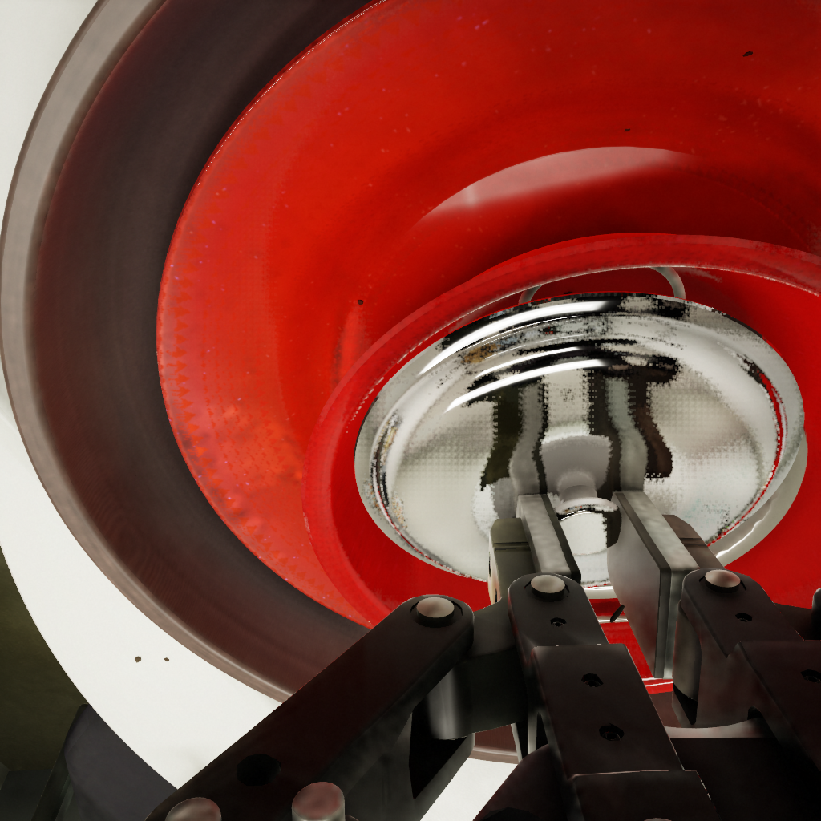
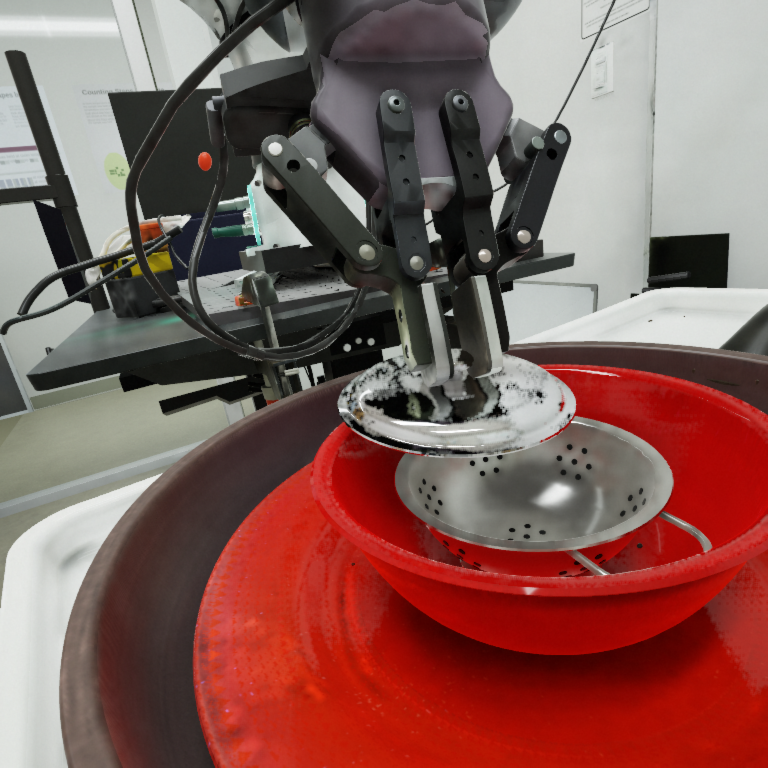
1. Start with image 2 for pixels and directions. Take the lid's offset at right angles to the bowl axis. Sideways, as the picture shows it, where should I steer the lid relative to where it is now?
Further right
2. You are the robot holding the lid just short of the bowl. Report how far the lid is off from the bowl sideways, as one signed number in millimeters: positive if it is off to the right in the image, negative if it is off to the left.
-26.5 mm
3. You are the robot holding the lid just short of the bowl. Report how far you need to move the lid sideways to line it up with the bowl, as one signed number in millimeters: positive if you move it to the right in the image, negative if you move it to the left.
+26.5 mm
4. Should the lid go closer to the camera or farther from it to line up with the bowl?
Closer
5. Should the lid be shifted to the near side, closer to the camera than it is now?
Yes
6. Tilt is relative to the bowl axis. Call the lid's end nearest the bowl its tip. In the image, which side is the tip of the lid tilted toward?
Left
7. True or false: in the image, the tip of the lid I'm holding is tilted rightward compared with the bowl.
False
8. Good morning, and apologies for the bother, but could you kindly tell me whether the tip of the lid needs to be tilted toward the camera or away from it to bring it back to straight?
Toward
